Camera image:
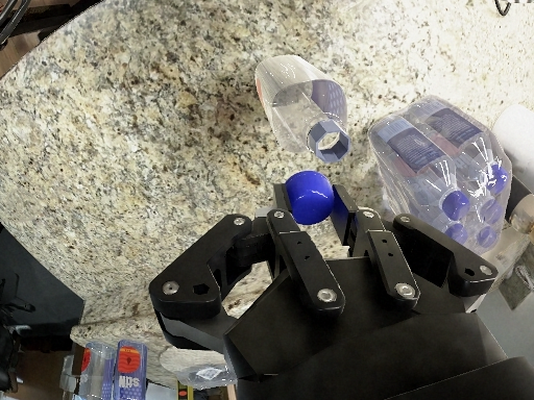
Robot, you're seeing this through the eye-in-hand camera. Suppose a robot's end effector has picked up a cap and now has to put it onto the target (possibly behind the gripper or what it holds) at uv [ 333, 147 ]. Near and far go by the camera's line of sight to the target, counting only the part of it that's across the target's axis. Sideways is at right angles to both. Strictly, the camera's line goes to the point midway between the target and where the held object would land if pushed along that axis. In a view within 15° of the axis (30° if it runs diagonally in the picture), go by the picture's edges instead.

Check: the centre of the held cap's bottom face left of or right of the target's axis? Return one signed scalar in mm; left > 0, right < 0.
29.4
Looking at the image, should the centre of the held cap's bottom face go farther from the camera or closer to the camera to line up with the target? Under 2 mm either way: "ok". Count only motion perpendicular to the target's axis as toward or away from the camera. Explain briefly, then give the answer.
Leading end at (305, 188), target at (333, 147)
Gap along the axis ≈ 17.9 mm
Pushed straight on, it lands at (299, 173)
Its miss has a component of 6.4 px farther from the camera
Scale that way ≈ 1.18 px/mm
Offset = 6.4 / 1.18 = 5.4 mm
Final answer: closer
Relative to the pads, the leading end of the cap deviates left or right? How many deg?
0°
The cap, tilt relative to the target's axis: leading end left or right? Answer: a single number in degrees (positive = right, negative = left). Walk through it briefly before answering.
Leading end at (305, 188)
20 mm back along its center line: (310, 210)
If it were straight, that would be at (314, 209)
The difference has a component of 4.0 px left
At about 1.68 px/mm, that's 4.0 / 1.68 = 2.4 mm
Its back end leans asin(2.4 / 20) = 7° that way, so its leading end points right
Final answer: 7
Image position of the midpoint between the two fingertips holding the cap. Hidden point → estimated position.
(306, 199)
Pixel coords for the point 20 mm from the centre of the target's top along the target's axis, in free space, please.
(344, 162)
